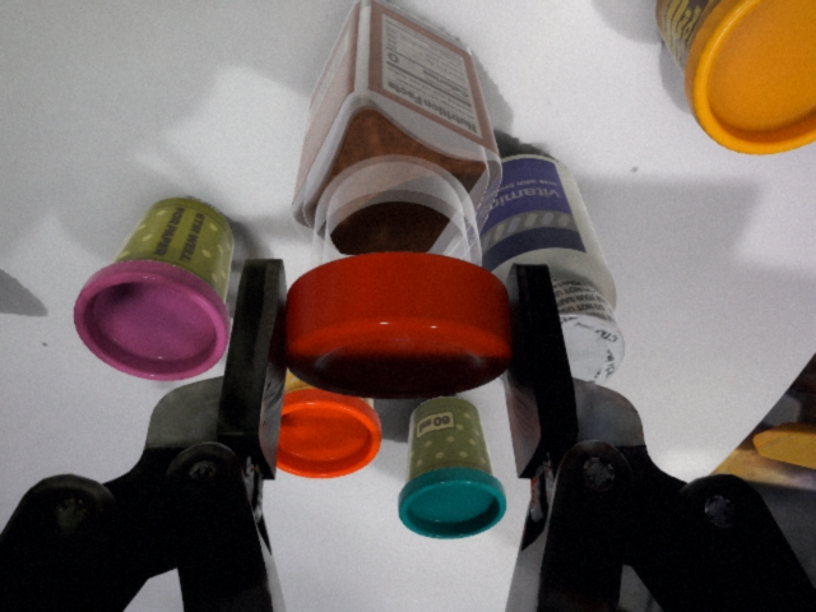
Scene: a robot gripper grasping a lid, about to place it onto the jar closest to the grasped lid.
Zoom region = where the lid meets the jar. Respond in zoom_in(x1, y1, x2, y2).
zoom_in(240, 80, 590, 430)
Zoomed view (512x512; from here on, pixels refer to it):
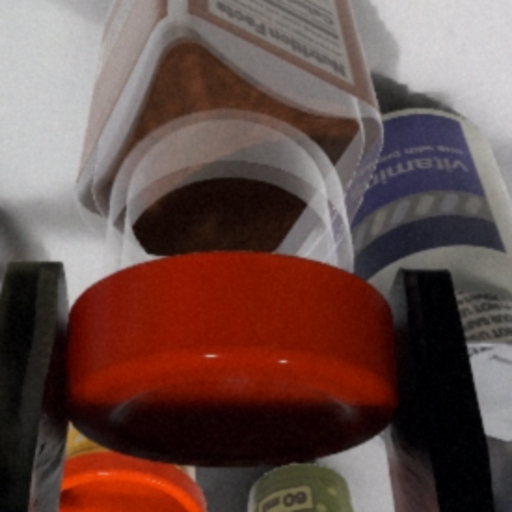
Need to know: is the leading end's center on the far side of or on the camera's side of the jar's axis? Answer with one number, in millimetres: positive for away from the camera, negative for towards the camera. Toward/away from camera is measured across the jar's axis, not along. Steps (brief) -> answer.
Leading end at (230, 327), jar at (229, 270)
Gap along the axis ≈ 16.3 mm
Pushed straight on, it lands at (228, 255)
Its miss has a component of 15.5 px towards the camera
Scale that way ≈ 5.26 px/mm
Offset = 15.5 / 5.26 = 2.9 mm
So: -2.9
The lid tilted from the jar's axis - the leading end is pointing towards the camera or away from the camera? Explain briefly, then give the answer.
Leading end at (230, 327)
10 mm back along its center line: (231, 395)
If it were straight, that would be at (232, 378)
The difference has a component of 22.2 px away from the camera
At about 5.4 px/mm, that's 22.2 / 5.4 = 4.1 mm
Its rear end leans asin(4.1 / 10) = 24° that way, so its leading end points towards the camera
So: Towards
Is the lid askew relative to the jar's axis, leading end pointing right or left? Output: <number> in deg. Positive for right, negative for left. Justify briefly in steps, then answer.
Leading end at (230, 327)
10 mm back along its center line: (231, 395)
If it were straight, that would be at (232, 378)
The difference has a component of 1.5 px left
At about 7.58 px/mm, that's 1.5 / 7.58 = 0.2 mm
Its rear end leans asin(0.2 / 10) = 1° that way, so its leading end points right
So: 1
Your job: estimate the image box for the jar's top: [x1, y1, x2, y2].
[104, 162, 353, 362]
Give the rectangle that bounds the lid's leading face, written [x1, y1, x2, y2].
[68, 249, 392, 384]
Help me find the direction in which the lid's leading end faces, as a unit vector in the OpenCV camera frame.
[-0.01, -0.91, 0.41]
